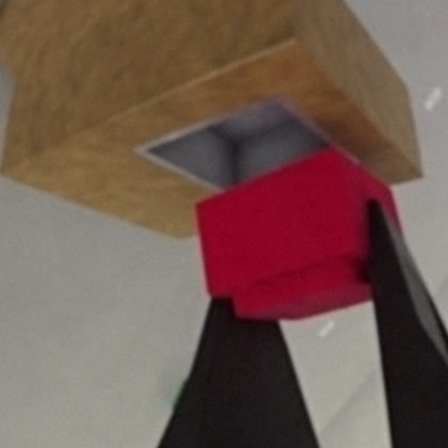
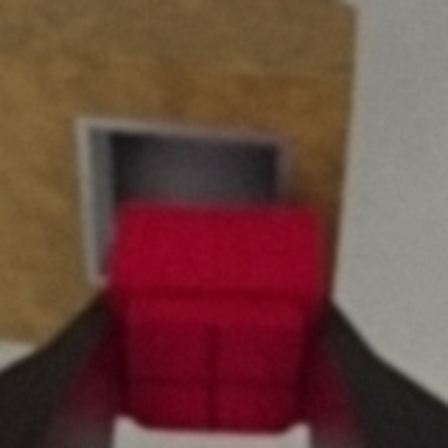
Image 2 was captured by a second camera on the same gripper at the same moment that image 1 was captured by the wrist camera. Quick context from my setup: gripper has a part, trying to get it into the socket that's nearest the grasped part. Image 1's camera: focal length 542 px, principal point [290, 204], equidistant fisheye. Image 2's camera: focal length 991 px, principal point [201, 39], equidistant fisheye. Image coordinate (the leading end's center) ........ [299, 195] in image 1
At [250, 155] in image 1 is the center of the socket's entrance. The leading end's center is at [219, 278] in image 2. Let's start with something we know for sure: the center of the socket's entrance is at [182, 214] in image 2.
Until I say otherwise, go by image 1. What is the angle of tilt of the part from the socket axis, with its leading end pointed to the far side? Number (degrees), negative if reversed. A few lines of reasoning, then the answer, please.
Leading end at [299, 195]
20 mm back along its center line: [317, 286]
If it were straight, that would be at [306, 288]
The difference has a component of 0.0 px to the near side
At about 1.03 px/mm, that's 0.0 / 1.03 = 0.0 mm
Its tail end leans asin(0.0 / 20) = 0° that way
Answer: 0
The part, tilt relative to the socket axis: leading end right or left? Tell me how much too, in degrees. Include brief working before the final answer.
Leading end at [299, 195]
20 mm back along its center line: [317, 286]
If it were straight, that would be at [306, 288]
The difference has a component of 11.7 px right
At about 4.95 px/mm, that's 11.7 / 4.95 = 2.4 mm
Its tail end leans asin(2.4 / 20) = 7° that way, so its leading end points left
Answer: Left, 7°
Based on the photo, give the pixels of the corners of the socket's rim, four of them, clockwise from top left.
[143, 150], [276, 100], [349, 161], [232, 195]
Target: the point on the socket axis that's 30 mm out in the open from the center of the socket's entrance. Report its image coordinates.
[256, 292]
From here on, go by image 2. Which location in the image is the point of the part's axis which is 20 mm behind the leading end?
[213, 364]
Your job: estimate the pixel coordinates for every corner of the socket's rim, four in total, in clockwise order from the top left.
[87, 126], [278, 143], [270, 295], [97, 276]
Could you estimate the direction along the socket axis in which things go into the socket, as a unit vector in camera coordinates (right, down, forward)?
[0.16, -0.42, 0.89]
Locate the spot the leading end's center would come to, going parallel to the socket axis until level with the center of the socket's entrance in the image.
[227, 245]
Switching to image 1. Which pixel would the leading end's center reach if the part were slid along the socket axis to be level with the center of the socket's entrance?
[296, 155]
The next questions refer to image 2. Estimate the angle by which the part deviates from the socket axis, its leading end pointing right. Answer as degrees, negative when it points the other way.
-6
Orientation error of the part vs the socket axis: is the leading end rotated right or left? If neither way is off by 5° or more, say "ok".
Left
